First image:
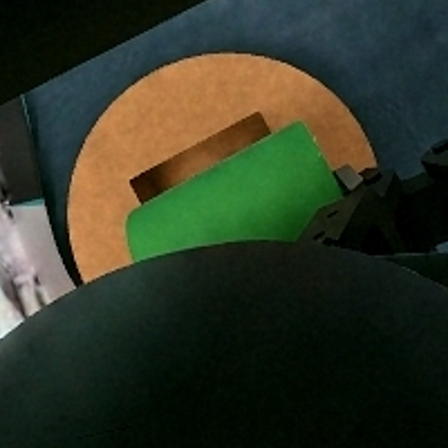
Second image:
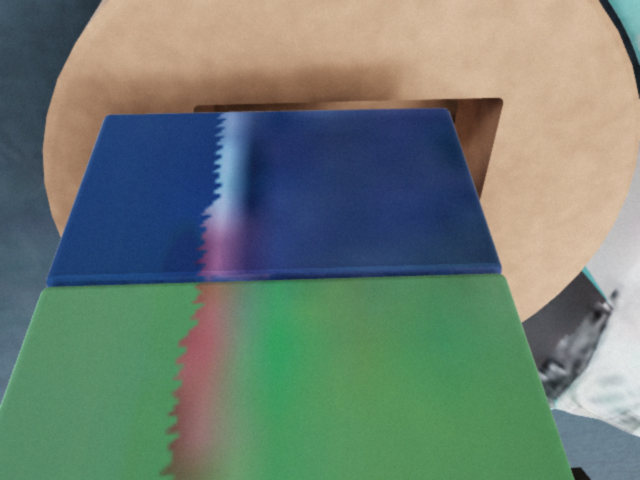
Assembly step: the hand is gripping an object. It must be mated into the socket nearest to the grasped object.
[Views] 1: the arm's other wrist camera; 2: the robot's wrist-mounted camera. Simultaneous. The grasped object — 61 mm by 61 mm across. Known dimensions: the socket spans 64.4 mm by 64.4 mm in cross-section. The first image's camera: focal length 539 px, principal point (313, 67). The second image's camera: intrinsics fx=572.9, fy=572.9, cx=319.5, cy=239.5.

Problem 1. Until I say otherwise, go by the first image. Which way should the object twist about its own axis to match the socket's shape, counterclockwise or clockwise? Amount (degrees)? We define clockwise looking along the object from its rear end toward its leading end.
0°
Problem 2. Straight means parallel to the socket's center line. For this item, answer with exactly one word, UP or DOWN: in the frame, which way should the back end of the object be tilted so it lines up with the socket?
DOWN
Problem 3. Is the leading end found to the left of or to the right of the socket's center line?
Right
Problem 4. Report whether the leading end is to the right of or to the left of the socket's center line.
Right
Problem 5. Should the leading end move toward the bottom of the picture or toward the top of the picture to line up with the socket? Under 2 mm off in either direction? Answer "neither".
neither
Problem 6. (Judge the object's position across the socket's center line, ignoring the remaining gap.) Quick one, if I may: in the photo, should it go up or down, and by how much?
Up, 1 mm
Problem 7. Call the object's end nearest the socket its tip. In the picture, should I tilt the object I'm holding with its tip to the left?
Yes
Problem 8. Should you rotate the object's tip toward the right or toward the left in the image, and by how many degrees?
Toward the left, 2°
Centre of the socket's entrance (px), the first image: (228, 209)
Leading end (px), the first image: (267, 218)
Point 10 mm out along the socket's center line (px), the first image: (227, 214)
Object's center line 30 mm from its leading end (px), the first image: (264, 232)
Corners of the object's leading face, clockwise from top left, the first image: (169, 189), (297, 119), (365, 247), (236, 321)
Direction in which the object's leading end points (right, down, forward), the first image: [-0.05, 0.11, 0.99]
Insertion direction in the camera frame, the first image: [-0.08, 0.02, 1.00]
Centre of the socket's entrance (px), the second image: (345, 221)
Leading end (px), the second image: (284, 228)
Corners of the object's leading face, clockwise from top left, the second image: (103, 111), (449, 104), (408, 307), (168, 315)
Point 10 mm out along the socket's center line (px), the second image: (349, 249)
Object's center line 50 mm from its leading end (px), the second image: (285, 458)
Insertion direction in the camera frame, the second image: [-0.06, -0.67, 0.74]
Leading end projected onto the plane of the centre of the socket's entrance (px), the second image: (284, 193)
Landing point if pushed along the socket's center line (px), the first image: (267, 211)
